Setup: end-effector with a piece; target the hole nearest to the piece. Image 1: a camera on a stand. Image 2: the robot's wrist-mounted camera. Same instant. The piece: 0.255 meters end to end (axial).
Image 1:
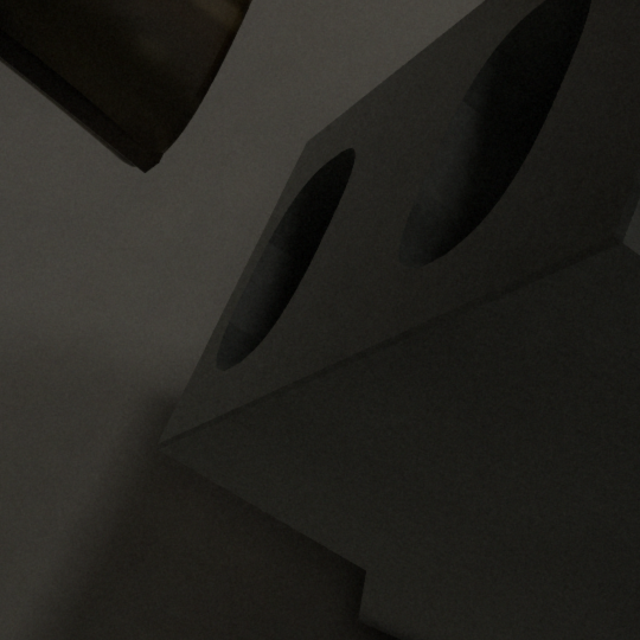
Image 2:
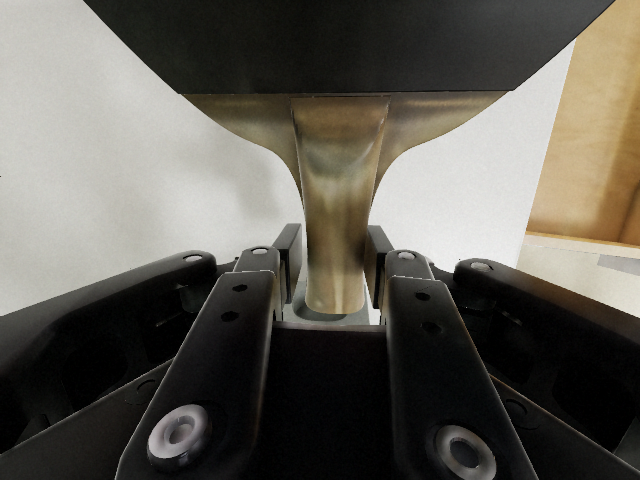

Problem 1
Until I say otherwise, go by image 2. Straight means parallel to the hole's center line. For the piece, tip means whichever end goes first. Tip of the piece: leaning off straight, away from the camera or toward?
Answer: Away

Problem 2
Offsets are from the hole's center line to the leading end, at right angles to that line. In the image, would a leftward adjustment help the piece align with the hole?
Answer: Yes

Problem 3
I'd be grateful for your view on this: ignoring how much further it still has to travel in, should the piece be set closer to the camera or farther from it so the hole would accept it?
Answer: farther
